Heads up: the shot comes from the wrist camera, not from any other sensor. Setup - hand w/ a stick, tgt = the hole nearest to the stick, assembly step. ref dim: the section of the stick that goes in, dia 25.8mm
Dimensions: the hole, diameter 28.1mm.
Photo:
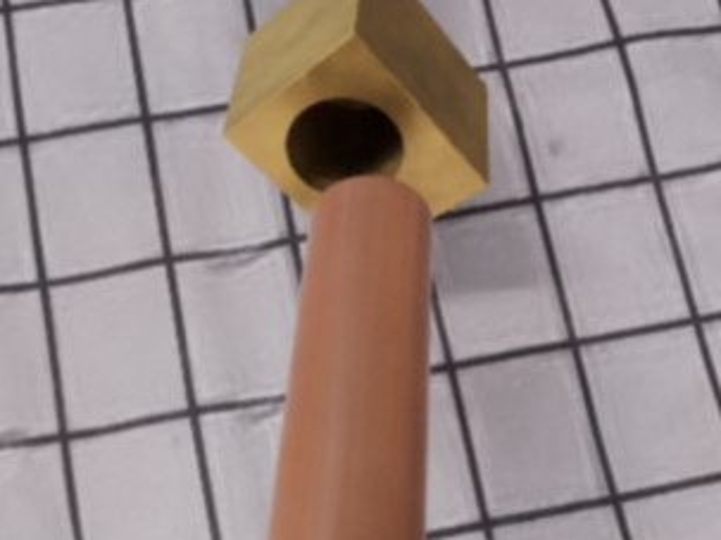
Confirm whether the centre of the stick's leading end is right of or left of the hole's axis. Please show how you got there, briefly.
Leading end at [371, 223], hole at [344, 150]
Gap along the axis ≈ 32.2 mm
Pushed straight in, it lands at [379, 127]
Its miss has a component of 32.4 px right
Scale that way ≈ 4.29 px/mm
Offset = 32.4 / 4.29 = 7.6 mm
Answer: right

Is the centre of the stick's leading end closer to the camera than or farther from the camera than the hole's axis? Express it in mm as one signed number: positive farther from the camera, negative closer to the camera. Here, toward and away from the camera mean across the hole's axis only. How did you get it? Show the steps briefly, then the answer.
Leading end at [371, 223], hole at [344, 150]
Gap along the axis ≈ 32.2 mm
Pushed straight in, it lands at [379, 127]
Its miss has a component of 26.9 px closer to the camera
Scale that way ≈ 3.64 px/mm
Offset = 26.9 / 3.64 = 7.4 mm
Answer: -7.4

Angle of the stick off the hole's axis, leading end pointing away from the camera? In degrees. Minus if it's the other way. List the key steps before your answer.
If it were straight, the stick would be seen about 42° from end-on
It's seen about 42° from end-on
Its back end leans 42 - 42 = 0°
Answer: 0

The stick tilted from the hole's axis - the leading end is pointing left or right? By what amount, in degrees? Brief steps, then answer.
Leading end at [371, 223]
50 mm back along its center line: [356, 416]
If it were straight, that would be at [353, 415]
The difference has a component of 2.2 px right
At about 5.62 px/mm, that's 2.2 / 5.62 = 0.4 mm
Its back end leans asin(0.4 / 50) = 0° that way
Answer: 0 deg

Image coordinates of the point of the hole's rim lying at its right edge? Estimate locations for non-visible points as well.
[403, 157]

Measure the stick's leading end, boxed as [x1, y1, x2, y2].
[309, 173, 432, 268]

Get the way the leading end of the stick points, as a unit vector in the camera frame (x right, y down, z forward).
[0.07, -0.83, 0.56]

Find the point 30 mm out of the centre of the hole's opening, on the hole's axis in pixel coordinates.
[334, 238]
